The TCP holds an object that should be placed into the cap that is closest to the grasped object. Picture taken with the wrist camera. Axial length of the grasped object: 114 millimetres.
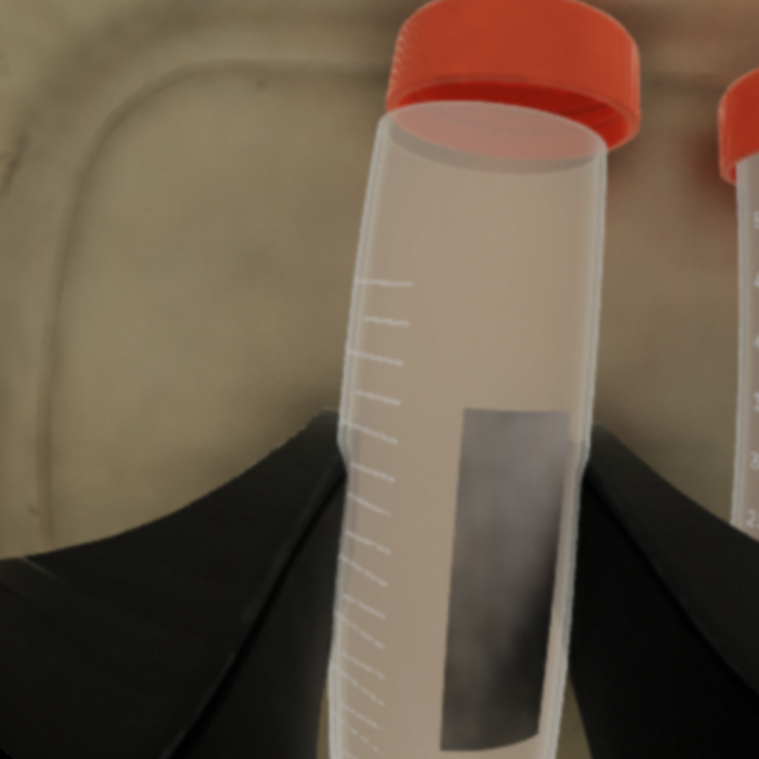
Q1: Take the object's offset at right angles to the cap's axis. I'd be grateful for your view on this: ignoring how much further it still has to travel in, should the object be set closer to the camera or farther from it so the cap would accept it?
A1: farther

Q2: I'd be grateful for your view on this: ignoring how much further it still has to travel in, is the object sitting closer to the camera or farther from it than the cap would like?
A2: closer

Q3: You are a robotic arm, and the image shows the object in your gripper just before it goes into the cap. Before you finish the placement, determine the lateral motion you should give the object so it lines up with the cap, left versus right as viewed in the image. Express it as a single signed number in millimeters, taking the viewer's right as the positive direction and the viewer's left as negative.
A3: +2.4 mm

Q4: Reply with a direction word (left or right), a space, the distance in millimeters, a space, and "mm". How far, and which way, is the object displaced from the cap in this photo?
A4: left 2.4 mm

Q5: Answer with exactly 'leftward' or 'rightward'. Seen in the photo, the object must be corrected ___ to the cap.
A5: rightward
